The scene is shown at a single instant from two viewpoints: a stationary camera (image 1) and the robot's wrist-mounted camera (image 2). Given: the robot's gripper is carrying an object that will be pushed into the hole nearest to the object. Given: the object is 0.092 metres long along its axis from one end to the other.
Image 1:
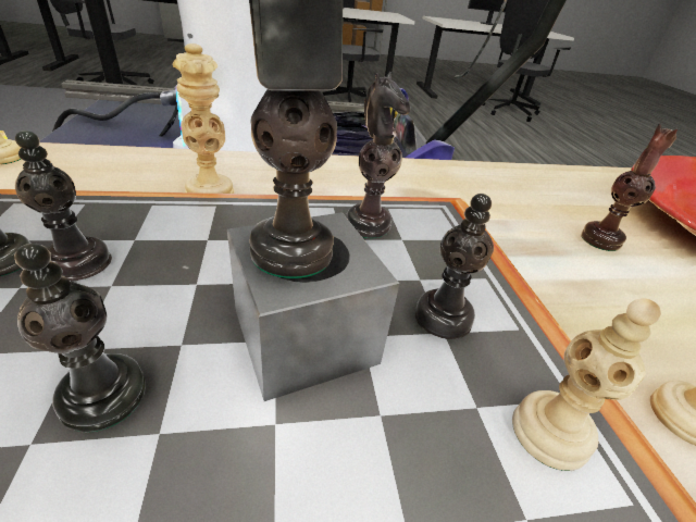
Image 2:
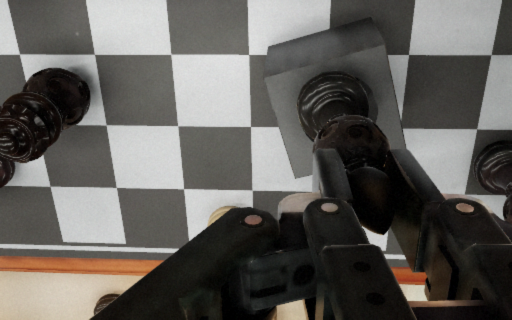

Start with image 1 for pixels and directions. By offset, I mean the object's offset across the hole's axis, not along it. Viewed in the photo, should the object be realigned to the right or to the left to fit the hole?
Right
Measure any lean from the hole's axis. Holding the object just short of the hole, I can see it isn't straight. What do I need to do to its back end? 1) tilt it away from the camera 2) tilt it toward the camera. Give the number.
2
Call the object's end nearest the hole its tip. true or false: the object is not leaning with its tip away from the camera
true
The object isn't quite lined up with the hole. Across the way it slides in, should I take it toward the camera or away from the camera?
away
